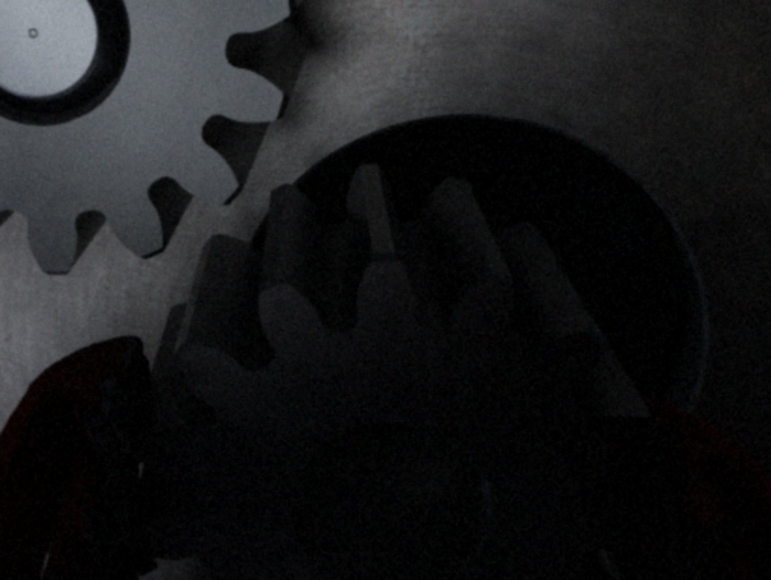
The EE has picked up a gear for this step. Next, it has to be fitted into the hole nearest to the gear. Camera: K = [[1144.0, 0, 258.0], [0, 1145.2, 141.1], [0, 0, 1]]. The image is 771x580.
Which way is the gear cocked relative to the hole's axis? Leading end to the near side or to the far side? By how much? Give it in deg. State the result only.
Far side, 1 degree
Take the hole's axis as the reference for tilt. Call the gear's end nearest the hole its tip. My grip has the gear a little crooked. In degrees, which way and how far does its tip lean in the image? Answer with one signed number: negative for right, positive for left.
4°
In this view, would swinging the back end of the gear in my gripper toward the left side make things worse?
No
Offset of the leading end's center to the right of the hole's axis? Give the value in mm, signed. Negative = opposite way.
-9.2
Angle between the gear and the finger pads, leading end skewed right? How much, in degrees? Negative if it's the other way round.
0
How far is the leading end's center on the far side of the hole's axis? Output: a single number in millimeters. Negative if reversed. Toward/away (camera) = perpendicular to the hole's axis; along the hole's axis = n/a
-2.9
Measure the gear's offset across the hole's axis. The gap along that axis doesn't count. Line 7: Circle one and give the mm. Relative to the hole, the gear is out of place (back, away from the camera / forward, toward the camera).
Forward, toward the camera, 2.9 mm
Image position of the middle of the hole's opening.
(463, 343)
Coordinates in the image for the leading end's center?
(375, 367)
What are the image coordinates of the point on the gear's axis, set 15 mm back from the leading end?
(383, 443)
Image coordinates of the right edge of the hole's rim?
(706, 335)
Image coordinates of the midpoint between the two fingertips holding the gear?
(383, 431)
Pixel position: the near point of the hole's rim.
(452, 117)
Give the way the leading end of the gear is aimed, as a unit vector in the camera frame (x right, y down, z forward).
[0.05, -0.25, 0.97]
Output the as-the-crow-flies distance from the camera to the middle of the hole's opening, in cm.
12.8 cm
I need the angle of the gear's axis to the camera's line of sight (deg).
26 degrees
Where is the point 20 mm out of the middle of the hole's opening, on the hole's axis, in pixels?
(476, 438)
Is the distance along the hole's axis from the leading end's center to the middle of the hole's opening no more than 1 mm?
No
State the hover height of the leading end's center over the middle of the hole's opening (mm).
11.0 mm
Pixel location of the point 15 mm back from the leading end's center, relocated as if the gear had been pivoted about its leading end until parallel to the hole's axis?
(372, 445)
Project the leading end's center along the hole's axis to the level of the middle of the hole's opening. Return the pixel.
(376, 321)
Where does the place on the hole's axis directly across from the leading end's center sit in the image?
(469, 391)
